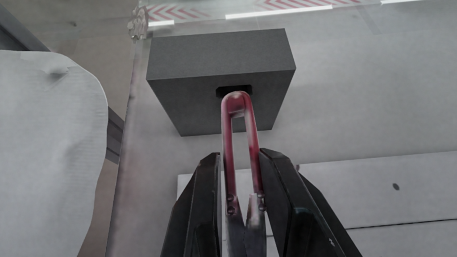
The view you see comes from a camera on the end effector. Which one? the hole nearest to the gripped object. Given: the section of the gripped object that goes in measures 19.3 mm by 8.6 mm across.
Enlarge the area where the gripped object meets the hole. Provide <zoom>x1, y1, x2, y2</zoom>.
<zoom>150, 60, 320, 230</zoom>
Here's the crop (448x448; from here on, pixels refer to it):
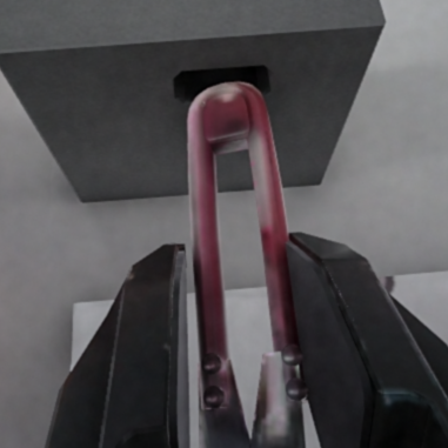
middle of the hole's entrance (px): (222, 85)
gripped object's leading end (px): (225, 89)
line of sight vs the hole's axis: 53 deg
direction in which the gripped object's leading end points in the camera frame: [-0.06, -0.89, 0.46]
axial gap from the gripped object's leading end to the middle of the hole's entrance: 0.0012 m
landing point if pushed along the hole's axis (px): (225, 84)
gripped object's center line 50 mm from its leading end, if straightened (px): (247, 292)
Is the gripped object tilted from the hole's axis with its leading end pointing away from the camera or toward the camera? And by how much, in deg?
away, 1 deg
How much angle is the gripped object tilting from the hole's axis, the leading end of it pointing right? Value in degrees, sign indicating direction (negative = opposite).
1
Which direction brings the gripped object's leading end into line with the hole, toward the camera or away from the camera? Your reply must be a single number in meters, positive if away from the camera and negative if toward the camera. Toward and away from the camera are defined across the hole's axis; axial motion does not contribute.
0.0002
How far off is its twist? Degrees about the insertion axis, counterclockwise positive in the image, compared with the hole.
+13
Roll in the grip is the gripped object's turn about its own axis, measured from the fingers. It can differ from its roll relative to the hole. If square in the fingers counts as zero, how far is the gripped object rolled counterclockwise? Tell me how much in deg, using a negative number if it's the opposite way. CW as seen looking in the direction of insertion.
13
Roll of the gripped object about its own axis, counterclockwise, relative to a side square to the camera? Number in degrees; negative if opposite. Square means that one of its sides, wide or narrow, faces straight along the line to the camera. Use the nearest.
10
